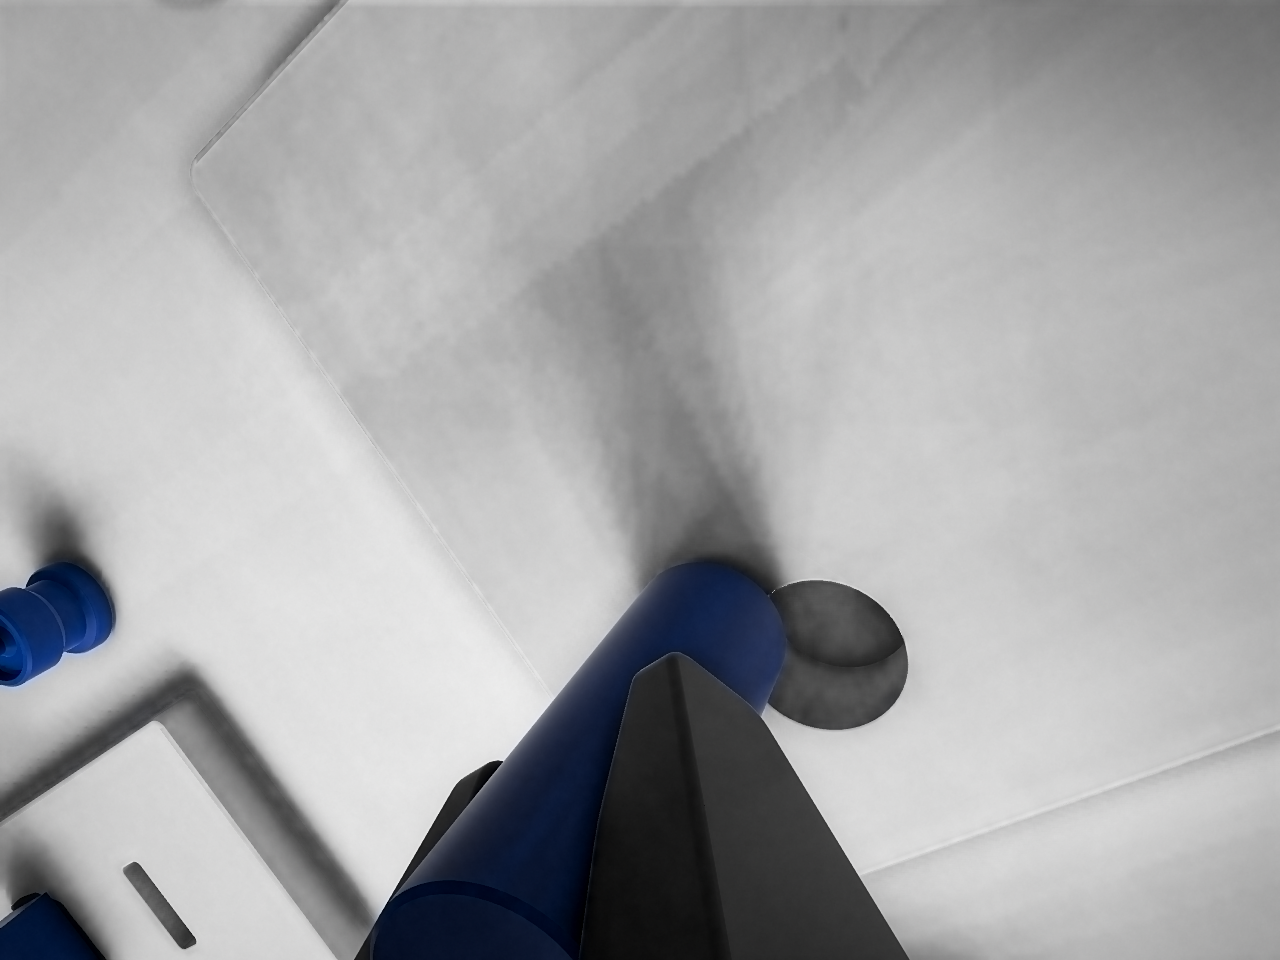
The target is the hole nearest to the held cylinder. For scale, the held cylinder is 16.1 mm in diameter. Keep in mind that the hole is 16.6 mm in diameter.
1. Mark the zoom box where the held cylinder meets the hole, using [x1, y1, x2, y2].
[320, 170, 1110, 960]
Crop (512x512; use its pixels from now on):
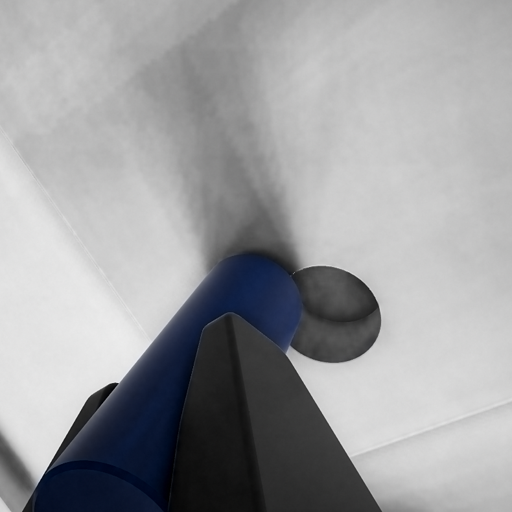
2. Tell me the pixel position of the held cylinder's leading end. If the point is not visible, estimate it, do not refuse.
(252, 300)
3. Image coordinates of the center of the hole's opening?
(325, 315)
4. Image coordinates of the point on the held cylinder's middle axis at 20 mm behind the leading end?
(211, 367)
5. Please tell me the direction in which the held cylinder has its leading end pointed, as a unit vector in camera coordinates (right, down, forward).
[0.33, -0.30, 0.90]
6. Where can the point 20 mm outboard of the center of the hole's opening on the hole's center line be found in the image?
(301, 386)
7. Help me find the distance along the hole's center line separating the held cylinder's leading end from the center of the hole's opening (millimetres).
2.9 mm
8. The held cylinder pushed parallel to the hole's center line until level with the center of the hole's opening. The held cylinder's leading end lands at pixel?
(256, 292)
